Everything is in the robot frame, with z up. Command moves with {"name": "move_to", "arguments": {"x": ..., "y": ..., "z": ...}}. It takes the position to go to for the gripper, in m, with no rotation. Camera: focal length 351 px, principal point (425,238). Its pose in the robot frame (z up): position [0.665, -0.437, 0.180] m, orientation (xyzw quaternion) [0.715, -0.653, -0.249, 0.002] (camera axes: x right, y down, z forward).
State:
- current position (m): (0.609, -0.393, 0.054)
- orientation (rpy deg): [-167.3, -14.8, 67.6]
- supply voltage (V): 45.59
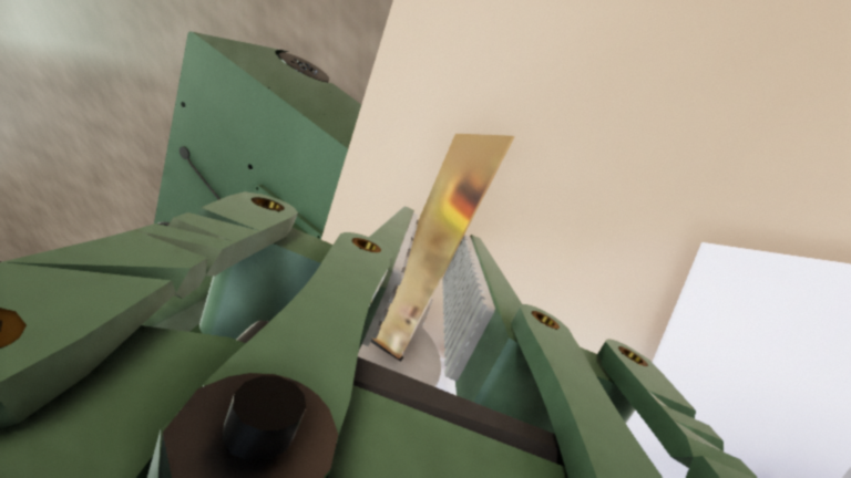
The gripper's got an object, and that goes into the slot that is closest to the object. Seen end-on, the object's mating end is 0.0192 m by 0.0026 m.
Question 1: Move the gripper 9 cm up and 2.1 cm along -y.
{"name": "move_to", "arguments": {"x": 0.609, "y": -0.414, "z": 0.144}}

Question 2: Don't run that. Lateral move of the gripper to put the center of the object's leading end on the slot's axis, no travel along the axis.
{"name": "move_to", "arguments": {"x": 0.609, "y": -0.393, "z": 0.054}}
